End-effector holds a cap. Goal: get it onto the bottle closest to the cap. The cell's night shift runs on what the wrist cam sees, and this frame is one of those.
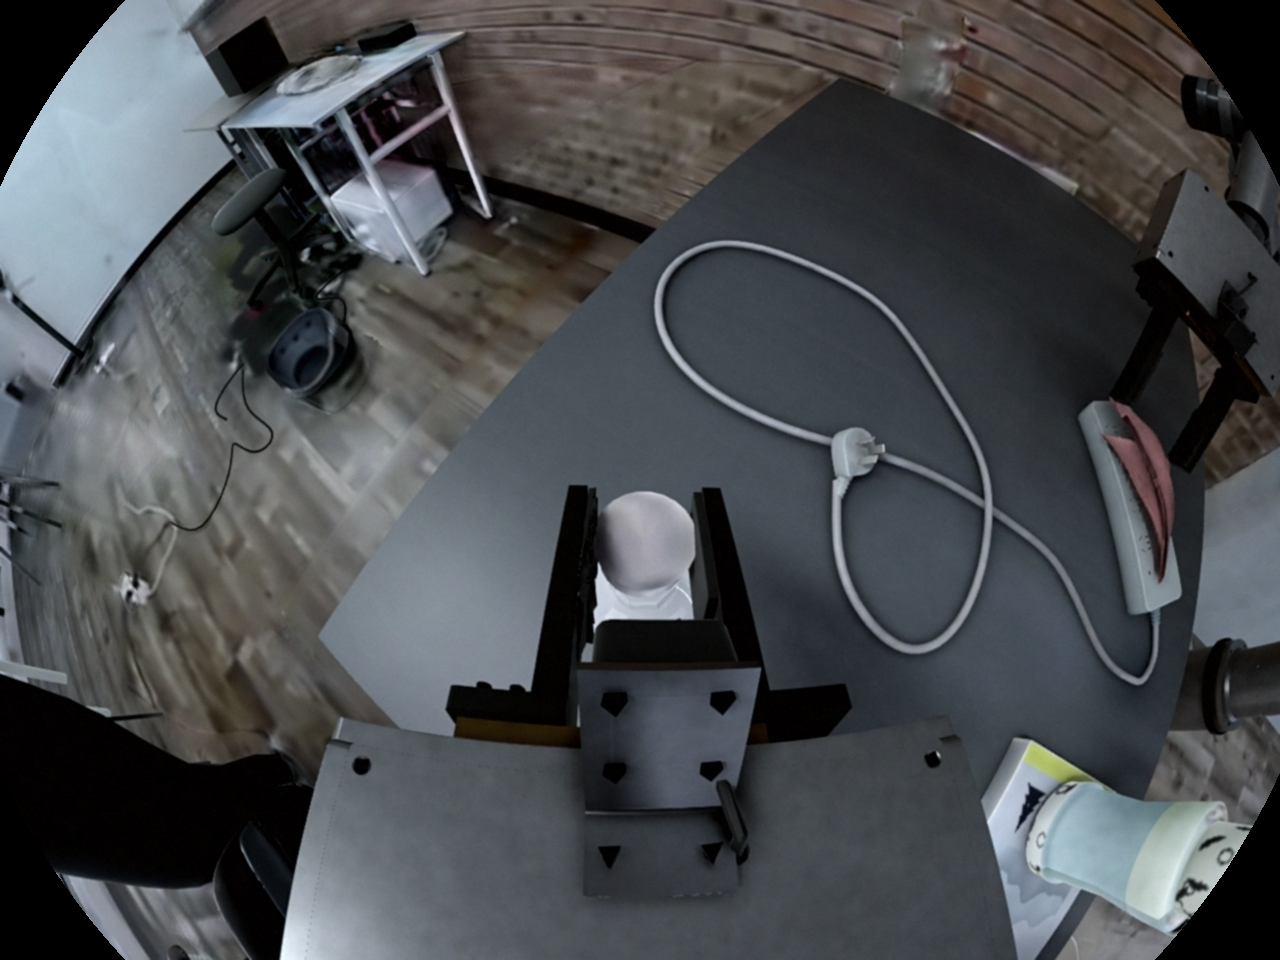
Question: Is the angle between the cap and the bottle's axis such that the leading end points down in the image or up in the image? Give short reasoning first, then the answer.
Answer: Leading end at [642, 555]
10 mm back along its center line: [643, 545]
If it were straight, that would be at [640, 549]
The difference has a component of 3.4 px up in the image
At about 2.87 px/mm, that's 3.4 / 2.87 = 1.2 mm
Its back end leans asin(1.2 / 10) = 7° that way, so its leading end points down in the image
So: Down
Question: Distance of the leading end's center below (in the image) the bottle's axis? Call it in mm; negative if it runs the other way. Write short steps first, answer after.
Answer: Leading end at [642, 555], bottle at [642, 572]
Gap along the axis ≈ 4.8 mm
Pushed straight on, it lands at [643, 558]
Its miss has a component of 13.9 px up in the image
Scale that way ≈ 2.67 px/mm
Offset = 13.9 / 2.67 = 5.2 mm
So: -5.2
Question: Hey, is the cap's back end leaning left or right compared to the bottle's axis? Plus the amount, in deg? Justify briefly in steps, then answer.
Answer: Leading end at [642, 555]
10 mm back along its center line: [643, 545]
If it were straight, that would be at [640, 549]
The difference has a component of 3.2 px right
At about 2.95 px/mm, that's 3.2 / 2.95 = 1.1 mm
Its back end leans asin(1.1 / 10) = 6° that way, so its leading end points left
So: Right, 6°
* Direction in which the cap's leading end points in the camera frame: [-0.04, 0.47, 0.88]
